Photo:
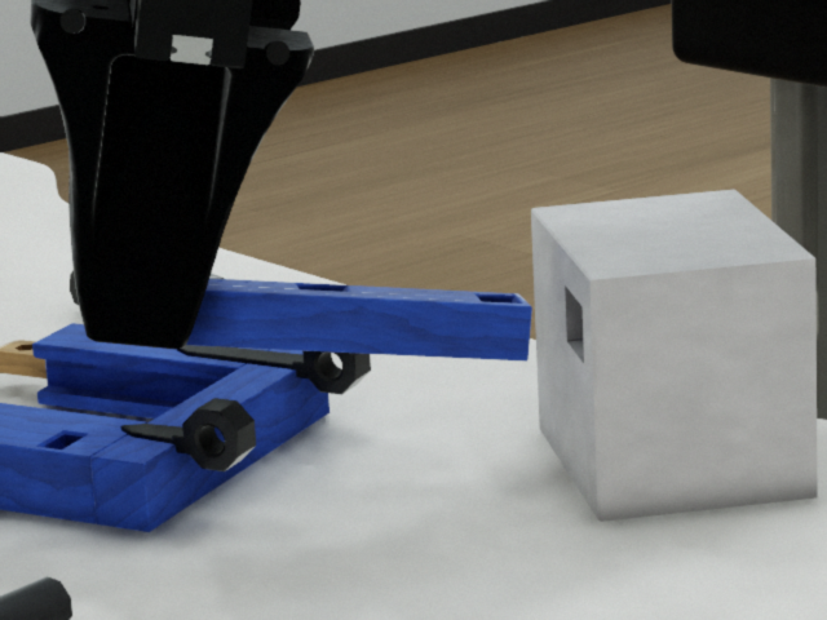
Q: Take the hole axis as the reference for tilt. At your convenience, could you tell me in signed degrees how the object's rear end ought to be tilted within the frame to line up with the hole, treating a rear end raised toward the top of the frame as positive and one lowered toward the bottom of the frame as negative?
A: -8.3°
